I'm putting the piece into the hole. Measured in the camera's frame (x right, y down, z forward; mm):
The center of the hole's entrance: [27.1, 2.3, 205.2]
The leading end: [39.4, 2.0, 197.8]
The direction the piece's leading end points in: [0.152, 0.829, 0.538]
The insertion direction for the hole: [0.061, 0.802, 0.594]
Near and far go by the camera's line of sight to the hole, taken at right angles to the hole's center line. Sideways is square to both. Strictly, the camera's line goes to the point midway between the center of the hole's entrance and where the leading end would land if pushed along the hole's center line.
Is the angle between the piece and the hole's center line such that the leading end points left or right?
right
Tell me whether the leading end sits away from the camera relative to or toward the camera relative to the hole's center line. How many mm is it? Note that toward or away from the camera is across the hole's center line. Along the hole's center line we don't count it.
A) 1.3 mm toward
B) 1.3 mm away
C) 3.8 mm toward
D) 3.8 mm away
C
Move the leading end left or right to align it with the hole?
left
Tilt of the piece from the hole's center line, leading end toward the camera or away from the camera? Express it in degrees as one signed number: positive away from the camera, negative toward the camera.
-3
